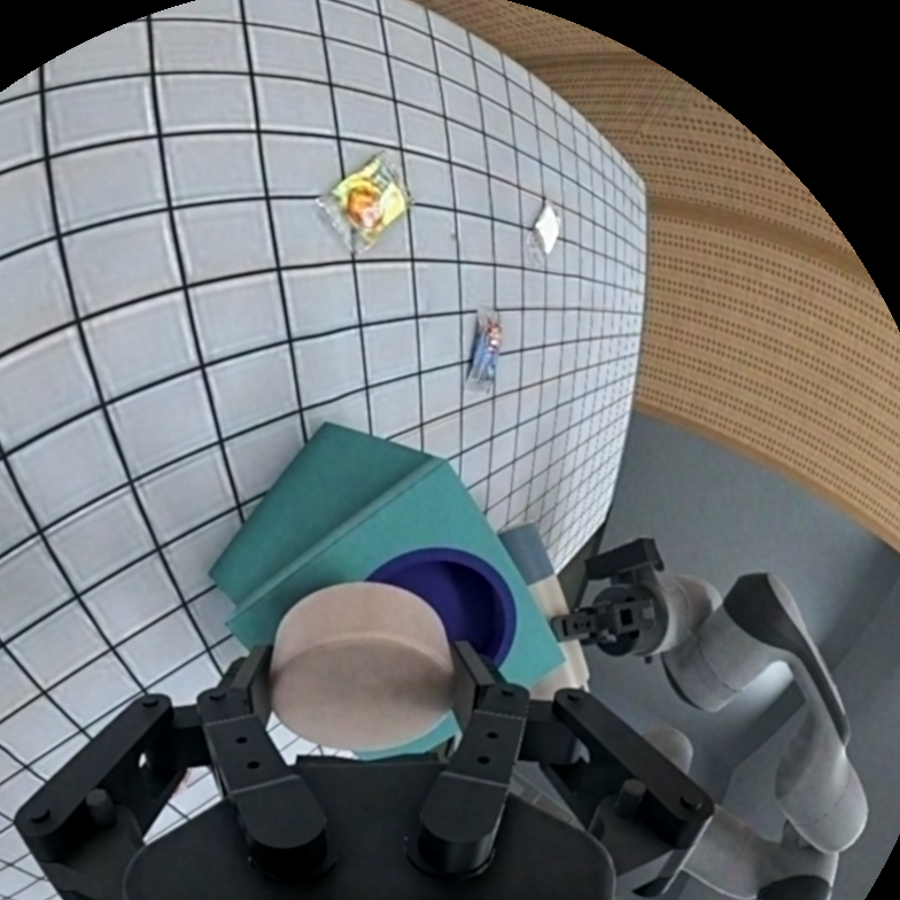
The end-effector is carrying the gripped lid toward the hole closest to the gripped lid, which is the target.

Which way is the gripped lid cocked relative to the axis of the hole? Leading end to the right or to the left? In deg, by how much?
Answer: 4 degrees right

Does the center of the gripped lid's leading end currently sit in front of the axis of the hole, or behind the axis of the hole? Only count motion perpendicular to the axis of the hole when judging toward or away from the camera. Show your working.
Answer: Leading end at (360, 650), hole at (432, 634)
Gap along the axis ≈ 21.0 mm
Pushed straight in, it lands at (359, 625)
Its miss has a component of 26.8 px toward the viewer
Scale that way ≈ 2.08 px/mm
Offset = 26.8 / 2.08 = 12.9 mm
Answer: in front

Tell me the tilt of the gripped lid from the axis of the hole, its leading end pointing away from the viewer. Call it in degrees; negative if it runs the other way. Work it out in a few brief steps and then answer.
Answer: Leading end at (360, 650)
20 mm back along its center line: (362, 691)
If it were straight, that would be at (362, 679)
The difference has a component of 13.0 px away from the viewer
At about 2.45 px/mm, that's 13.0 / 2.45 = 5.3 mm
Its tail end leans asin(5.3 / 20) = 15° that way, so its leading end points toward the viewer
Answer: -15

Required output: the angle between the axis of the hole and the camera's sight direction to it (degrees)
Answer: 30
